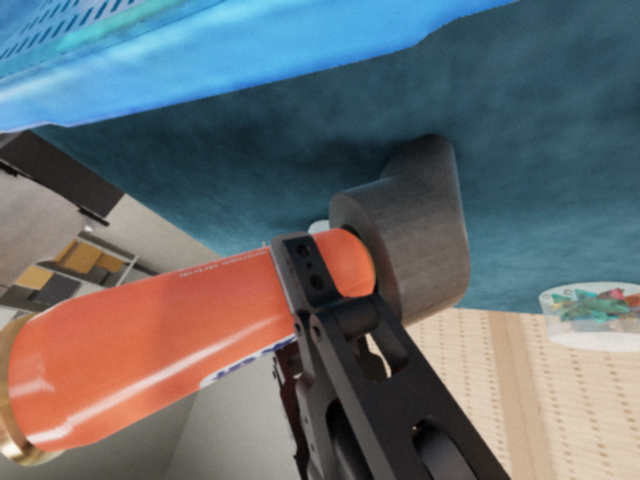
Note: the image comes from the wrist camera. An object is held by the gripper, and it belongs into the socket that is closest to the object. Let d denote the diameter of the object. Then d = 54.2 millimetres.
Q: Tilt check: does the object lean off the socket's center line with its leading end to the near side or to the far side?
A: Far side

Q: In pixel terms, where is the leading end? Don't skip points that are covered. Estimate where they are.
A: (351, 264)

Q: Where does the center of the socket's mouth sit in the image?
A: (356, 262)

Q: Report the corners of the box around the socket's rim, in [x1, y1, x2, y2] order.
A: [339, 223, 378, 301]

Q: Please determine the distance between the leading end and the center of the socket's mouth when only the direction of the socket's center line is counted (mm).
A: 7.1 mm

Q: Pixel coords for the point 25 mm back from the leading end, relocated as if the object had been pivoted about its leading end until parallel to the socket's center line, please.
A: (317, 277)

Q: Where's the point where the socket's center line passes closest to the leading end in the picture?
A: (347, 265)

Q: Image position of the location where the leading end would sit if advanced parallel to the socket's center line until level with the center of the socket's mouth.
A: (360, 261)
